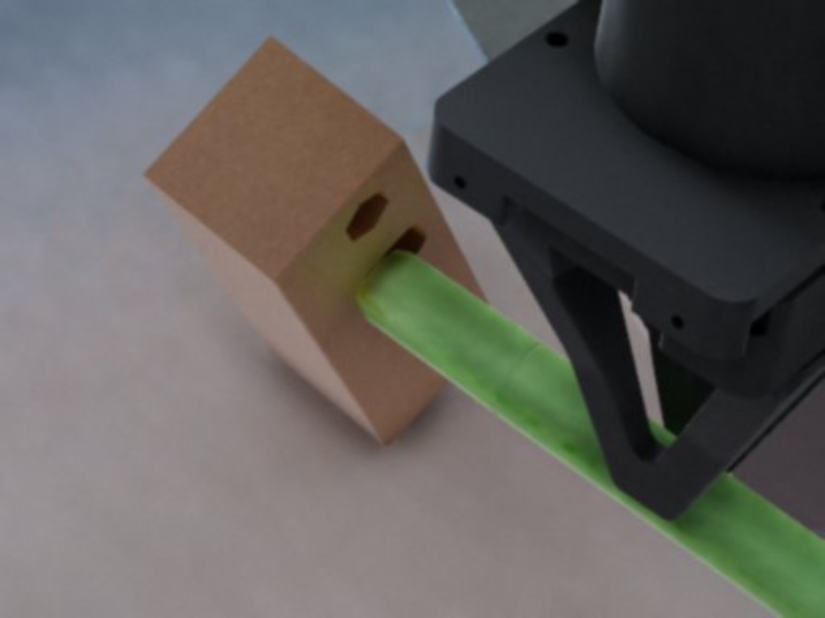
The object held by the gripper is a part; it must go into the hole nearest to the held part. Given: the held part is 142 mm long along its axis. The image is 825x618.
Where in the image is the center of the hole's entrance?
(393, 262)

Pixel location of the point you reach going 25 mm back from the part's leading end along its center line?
(471, 344)

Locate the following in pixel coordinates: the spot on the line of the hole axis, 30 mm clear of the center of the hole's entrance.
(503, 349)

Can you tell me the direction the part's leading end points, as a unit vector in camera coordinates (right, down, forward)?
[-0.75, -0.53, 0.40]

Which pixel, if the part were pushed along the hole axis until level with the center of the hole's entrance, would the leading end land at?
(373, 274)

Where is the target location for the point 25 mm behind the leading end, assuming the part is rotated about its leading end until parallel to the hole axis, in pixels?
(467, 350)

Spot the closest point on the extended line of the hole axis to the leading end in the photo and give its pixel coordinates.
(396, 263)

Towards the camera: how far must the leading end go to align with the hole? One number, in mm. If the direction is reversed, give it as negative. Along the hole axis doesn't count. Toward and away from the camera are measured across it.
-4.0

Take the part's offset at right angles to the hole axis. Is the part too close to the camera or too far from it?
Too close

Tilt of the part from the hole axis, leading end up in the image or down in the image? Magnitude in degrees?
3 degrees down

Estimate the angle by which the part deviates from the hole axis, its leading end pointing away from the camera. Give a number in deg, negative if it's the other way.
1

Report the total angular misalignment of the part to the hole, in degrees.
3
